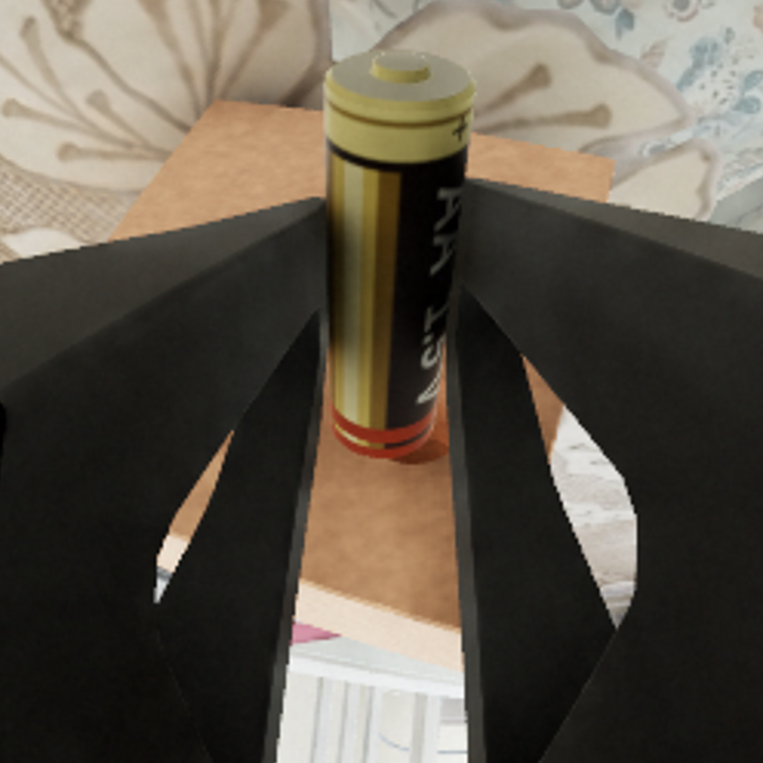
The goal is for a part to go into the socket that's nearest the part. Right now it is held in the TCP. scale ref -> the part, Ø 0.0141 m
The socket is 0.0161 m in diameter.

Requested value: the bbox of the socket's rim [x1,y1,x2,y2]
[361, 373, 466, 464]
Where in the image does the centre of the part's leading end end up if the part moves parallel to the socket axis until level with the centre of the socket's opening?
(388, 458)
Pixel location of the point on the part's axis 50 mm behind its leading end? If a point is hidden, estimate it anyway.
(401, 61)
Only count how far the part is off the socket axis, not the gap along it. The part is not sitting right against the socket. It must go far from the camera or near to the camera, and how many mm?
Far from the camera, by 6 mm.
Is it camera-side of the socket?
Yes.
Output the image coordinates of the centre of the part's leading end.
(381, 421)
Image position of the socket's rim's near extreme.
(421, 464)
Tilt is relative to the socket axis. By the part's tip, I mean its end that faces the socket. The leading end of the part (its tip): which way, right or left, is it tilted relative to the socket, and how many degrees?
Left, 9°
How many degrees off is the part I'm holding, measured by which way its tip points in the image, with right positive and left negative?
-9°
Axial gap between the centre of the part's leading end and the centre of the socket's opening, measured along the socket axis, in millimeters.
11 mm
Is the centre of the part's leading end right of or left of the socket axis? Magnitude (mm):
Left, 5 mm
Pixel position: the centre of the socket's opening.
(413, 417)
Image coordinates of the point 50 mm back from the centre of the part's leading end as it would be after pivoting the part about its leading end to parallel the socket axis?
(325, 118)
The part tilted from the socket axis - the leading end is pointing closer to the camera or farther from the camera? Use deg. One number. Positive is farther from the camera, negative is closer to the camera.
-11
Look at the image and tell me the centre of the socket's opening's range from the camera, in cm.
11.1 cm
